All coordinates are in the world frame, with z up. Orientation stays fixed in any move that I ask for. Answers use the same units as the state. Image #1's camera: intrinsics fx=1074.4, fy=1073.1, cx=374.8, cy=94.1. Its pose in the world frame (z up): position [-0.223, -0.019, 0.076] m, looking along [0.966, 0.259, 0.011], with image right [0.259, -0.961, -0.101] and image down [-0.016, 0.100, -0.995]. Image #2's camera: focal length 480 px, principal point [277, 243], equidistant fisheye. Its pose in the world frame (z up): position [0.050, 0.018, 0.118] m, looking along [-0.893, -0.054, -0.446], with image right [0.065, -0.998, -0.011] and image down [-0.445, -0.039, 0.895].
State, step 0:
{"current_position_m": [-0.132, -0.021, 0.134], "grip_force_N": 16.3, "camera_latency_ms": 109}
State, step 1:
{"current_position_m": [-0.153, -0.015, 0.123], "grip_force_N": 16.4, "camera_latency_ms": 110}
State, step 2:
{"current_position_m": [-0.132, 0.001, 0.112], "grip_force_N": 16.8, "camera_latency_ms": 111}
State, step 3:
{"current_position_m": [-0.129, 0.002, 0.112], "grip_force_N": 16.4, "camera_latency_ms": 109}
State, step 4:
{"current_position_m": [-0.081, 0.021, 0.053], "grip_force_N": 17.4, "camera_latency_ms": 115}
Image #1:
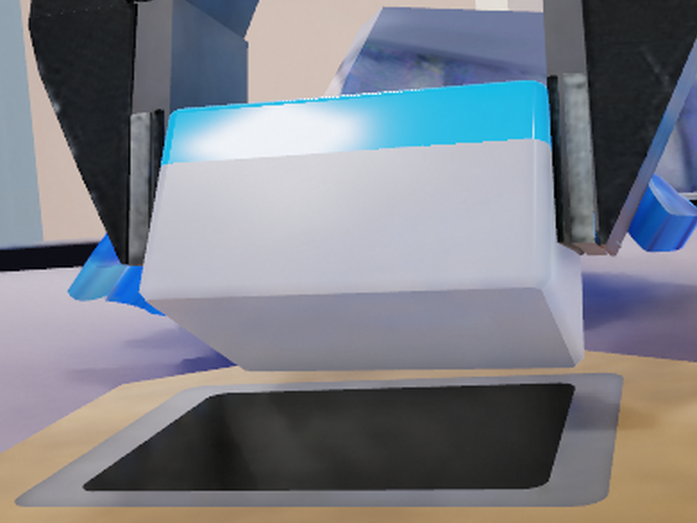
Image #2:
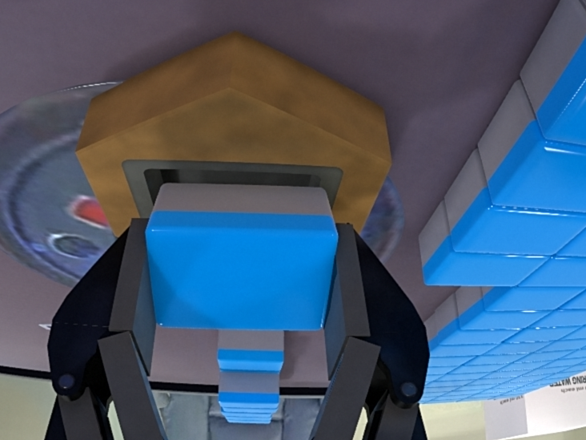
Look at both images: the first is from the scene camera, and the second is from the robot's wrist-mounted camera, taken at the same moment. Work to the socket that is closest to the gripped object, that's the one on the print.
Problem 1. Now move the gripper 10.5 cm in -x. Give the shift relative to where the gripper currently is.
[-0.105, 0.000, 0.000]
